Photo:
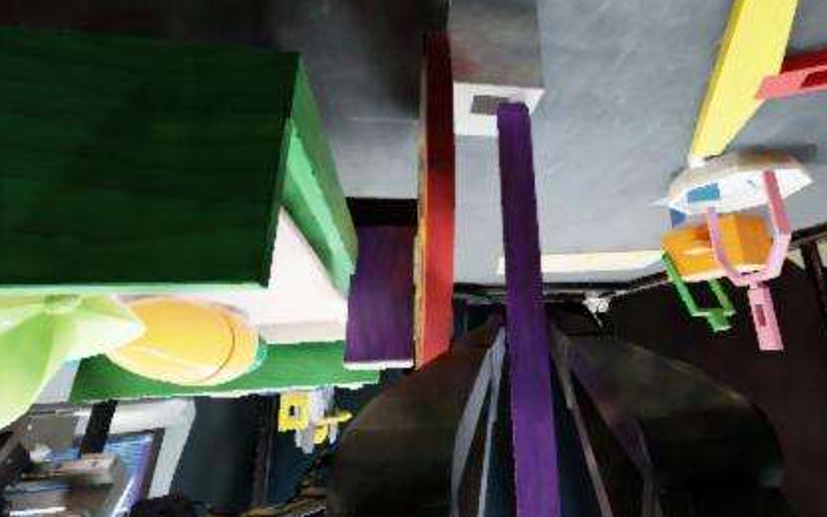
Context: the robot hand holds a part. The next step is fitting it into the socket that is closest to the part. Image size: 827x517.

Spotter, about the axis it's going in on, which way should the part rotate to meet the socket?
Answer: Clockwise

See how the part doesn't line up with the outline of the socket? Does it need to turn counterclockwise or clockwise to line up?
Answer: clockwise

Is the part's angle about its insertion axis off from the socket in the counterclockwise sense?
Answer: Yes.

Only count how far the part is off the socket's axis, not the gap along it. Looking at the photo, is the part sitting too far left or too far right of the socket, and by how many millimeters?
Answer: Too far right, 8.6 mm

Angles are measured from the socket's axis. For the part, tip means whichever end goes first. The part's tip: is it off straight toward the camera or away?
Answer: Toward, by 2°.

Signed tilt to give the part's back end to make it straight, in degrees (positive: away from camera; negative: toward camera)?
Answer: -2°

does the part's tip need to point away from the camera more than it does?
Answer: yes
